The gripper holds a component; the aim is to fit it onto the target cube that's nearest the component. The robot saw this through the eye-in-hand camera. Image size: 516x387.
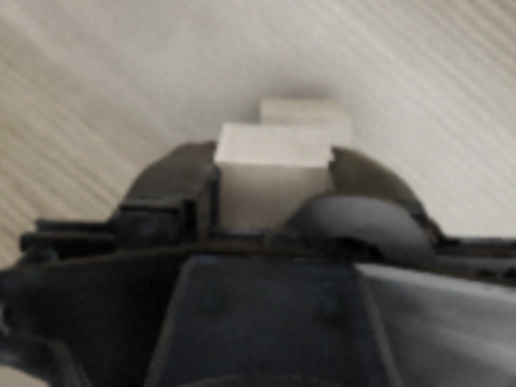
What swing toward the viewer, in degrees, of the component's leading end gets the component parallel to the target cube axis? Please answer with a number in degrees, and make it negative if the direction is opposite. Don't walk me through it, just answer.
-5
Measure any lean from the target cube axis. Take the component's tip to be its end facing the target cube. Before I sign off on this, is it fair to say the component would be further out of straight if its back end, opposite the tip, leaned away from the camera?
Yes
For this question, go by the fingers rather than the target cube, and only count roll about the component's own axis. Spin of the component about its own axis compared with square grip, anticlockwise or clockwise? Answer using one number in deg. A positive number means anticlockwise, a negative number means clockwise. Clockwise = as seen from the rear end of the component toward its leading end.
-1
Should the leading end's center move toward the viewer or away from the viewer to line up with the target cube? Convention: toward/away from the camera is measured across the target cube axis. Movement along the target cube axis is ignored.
Away
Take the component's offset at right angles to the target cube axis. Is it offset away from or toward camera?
Toward
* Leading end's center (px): (272, 173)
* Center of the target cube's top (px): (304, 160)
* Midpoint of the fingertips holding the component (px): (272, 184)
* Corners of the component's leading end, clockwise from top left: (223, 123), (325, 127), (320, 222), (221, 216)
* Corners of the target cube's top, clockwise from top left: (260, 114), (352, 117), (348, 206), (257, 202)
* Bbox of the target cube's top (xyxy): [257, 114, 352, 206]
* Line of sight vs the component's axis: 23°
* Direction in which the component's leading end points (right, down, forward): [0.08, -0.20, 0.98]
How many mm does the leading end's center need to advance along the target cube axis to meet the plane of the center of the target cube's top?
Hard to tell from this far: probably 15 to 34 mm. A closer look would settle it.
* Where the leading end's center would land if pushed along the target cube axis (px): (272, 155)
